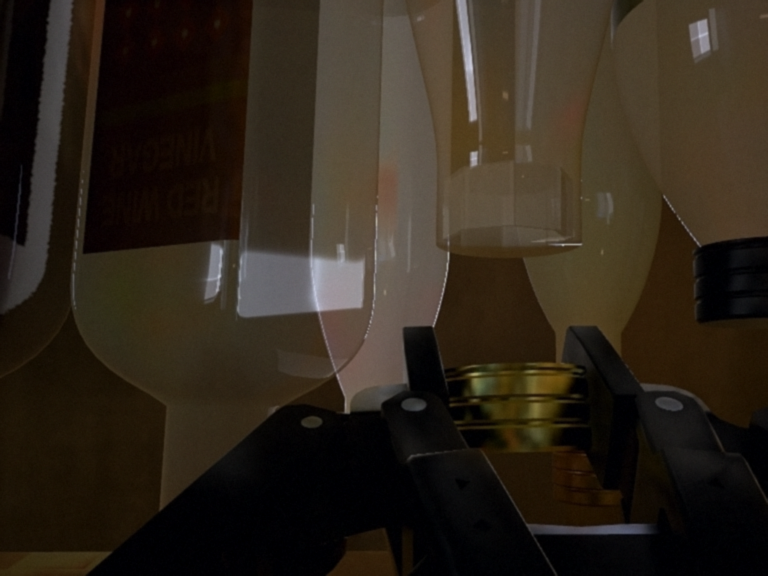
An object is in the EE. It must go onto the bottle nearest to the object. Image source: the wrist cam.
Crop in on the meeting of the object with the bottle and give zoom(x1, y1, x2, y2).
zoom(350, 130, 690, 470)
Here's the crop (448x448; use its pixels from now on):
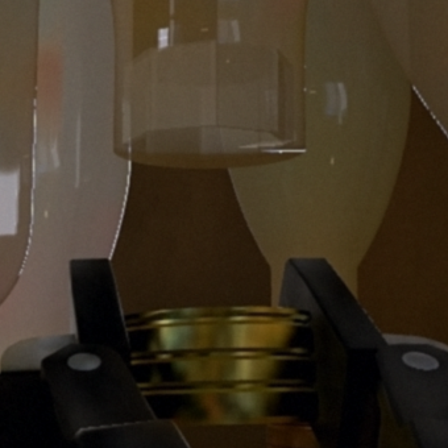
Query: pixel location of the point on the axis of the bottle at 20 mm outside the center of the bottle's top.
(207, 268)
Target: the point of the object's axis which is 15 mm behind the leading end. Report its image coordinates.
(213, 406)
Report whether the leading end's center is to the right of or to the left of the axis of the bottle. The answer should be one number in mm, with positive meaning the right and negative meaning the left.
+0.2
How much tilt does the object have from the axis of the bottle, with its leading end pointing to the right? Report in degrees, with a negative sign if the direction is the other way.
-4
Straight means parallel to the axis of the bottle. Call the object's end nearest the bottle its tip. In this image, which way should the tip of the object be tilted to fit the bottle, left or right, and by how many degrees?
Right, 4 degrees
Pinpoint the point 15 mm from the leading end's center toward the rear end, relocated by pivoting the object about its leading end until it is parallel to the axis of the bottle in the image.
(207, 406)
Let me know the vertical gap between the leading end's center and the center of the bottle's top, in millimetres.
28.0 mm
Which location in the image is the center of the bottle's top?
(207, 151)
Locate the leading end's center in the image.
(208, 317)
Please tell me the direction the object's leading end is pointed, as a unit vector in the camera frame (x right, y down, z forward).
[-0.02, -0.98, 0.22]
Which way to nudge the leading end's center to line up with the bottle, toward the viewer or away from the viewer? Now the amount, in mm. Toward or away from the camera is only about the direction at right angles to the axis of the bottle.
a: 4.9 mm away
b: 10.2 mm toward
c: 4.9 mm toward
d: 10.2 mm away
c
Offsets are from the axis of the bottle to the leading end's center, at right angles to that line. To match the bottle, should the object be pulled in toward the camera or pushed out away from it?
Pulled in
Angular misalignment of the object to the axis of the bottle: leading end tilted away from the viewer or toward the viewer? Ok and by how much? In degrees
Away, 4 deg
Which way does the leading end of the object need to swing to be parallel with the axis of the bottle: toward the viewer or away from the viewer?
Toward
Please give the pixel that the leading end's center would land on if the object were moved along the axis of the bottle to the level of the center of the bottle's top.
(208, 156)
